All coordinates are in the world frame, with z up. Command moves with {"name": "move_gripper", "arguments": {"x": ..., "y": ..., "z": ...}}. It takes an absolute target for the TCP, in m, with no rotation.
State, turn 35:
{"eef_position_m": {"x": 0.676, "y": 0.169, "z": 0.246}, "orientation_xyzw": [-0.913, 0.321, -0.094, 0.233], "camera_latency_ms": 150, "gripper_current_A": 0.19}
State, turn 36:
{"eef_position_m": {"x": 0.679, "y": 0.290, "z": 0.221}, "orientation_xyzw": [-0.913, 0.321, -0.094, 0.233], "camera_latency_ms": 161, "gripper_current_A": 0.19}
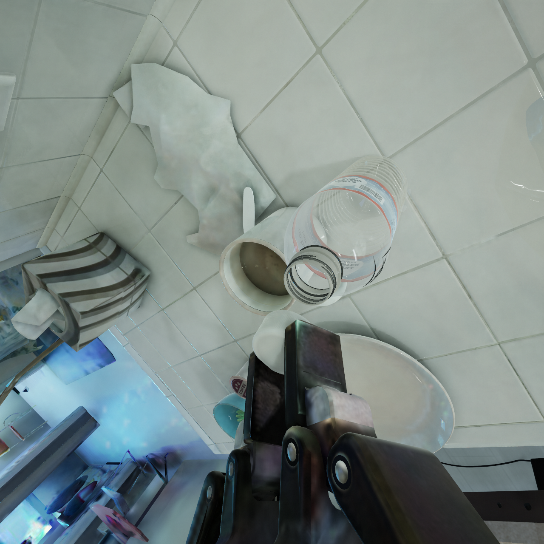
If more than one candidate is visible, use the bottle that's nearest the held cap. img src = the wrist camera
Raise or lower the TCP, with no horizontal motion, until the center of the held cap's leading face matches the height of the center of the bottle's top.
{"name": "move_gripper", "arguments": {"x": 0.679, "y": 0.290, "z": 0.199}}

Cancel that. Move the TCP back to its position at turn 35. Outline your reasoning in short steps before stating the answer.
Now at {"x": 0.679, "y": 0.290, "z": 0.221}
Move by {"x": -0.003, "y": -0.121, "z": 0.025}
x: 0.679 - 0.003 = 0.676
y: 0.290 - 0.121 = 0.169
z: 0.221 + 0.025 = 0.246
Answer: {"name": "move_gripper", "arguments": {"x": 0.676, "y": 0.169, "z": 0.246}}
